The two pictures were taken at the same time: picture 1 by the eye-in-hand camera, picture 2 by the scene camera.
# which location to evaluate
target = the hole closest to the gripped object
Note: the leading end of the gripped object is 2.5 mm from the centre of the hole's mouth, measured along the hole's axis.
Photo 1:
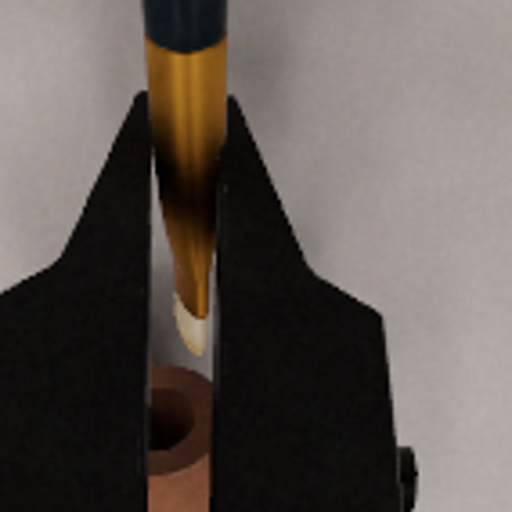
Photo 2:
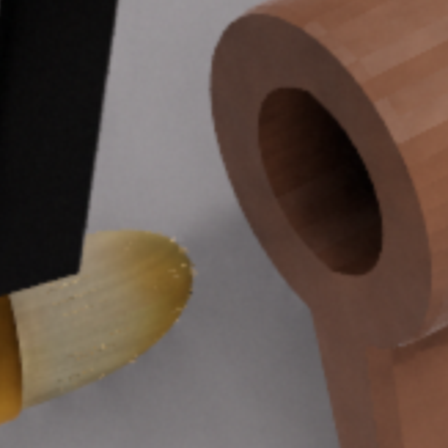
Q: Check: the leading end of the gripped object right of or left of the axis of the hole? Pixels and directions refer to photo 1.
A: Right
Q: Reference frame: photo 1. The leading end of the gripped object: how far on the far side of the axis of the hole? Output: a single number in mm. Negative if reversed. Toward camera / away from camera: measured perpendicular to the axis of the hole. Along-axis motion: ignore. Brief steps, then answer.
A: Photo 1: leading end at (192,347), hole at (156,418)
Photo 2: leading end at (196,267), hole at (319,181)
Let g be the gap along the axis, d the offset away from photo 1's camera, and s the offset to the right in photo 1
s ≈ 5.8 mm
In photo 1 it looks 6.6 mm out along the axis: 0.59 g + 0.81 d - 0.03 s = 6.6
In photo 2 it looks 6.2 mm out along the axis: 0.89 g + 0.31 d + 0.34 s = 6.2
Solving: g = 2.5 mm, d = 6.6 mm
Answer: 6.6
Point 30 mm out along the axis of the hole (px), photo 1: (102,234)
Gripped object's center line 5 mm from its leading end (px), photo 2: (92,305)
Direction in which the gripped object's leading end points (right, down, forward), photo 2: [0.85, -0.32, 0.43]
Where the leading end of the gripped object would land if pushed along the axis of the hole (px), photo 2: (244,243)
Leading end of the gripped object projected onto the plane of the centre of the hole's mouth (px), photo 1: (195,361)
